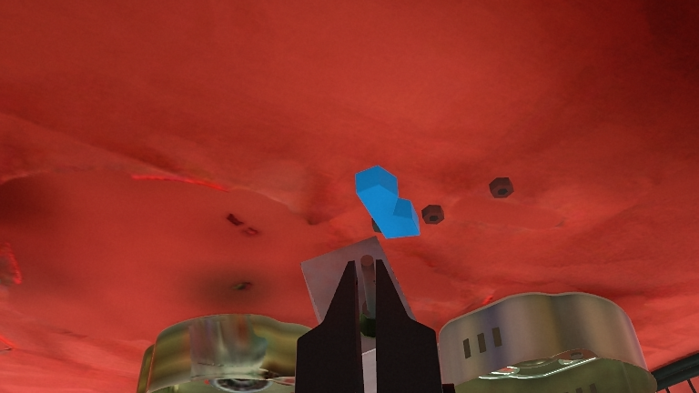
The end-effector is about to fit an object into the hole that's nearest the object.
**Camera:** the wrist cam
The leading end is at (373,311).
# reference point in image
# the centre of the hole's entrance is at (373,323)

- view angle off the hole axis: 27°
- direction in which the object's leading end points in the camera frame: [0.08, 0.59, 0.81]
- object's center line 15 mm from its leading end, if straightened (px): (369,285)
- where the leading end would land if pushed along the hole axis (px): (374,315)
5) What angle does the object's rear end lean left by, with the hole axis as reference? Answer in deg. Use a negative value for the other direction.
-1
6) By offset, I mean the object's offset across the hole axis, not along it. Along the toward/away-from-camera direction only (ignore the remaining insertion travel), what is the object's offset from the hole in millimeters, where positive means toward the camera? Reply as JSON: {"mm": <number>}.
{"mm": -2.3}
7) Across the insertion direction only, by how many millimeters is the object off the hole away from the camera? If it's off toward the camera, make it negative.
+2.3 mm
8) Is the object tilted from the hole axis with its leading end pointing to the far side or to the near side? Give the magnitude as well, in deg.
far side, 1°
